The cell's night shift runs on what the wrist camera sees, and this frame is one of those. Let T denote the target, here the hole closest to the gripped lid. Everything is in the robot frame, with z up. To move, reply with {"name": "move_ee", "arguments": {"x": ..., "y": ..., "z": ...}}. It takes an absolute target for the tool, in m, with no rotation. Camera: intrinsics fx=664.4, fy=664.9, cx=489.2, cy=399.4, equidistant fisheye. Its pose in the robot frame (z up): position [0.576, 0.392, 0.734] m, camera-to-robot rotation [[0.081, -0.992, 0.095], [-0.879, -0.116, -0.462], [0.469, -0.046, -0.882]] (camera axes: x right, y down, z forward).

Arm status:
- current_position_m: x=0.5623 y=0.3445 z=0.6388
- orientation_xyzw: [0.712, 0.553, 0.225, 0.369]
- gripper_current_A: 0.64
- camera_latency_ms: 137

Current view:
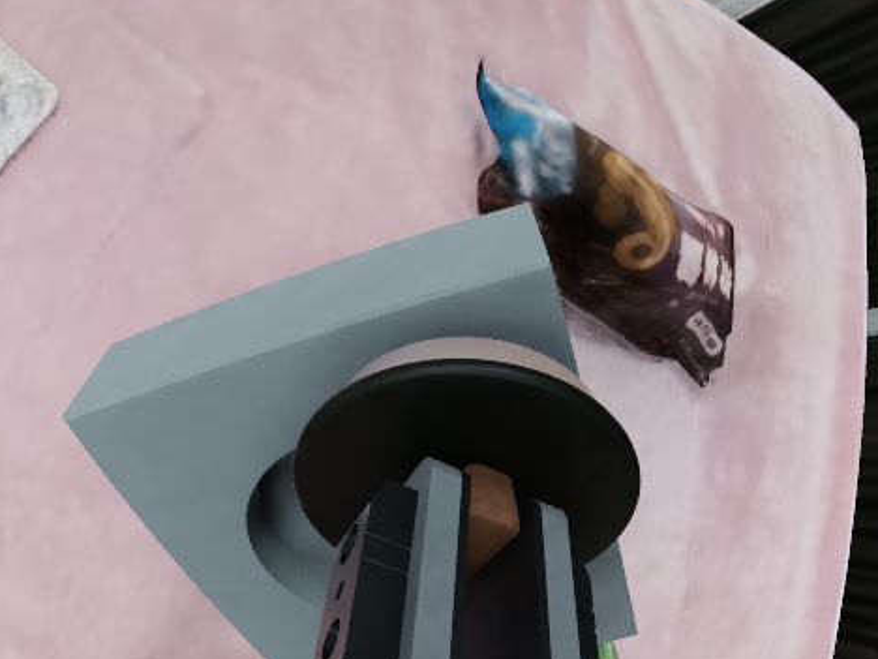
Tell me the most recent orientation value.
[0.712, 0.553, 0.225, 0.369]
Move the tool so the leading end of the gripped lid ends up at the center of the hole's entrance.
{"name": "move_ee", "arguments": {"x": 0.5395, "y": 0.3473, "z": 0.6070}}
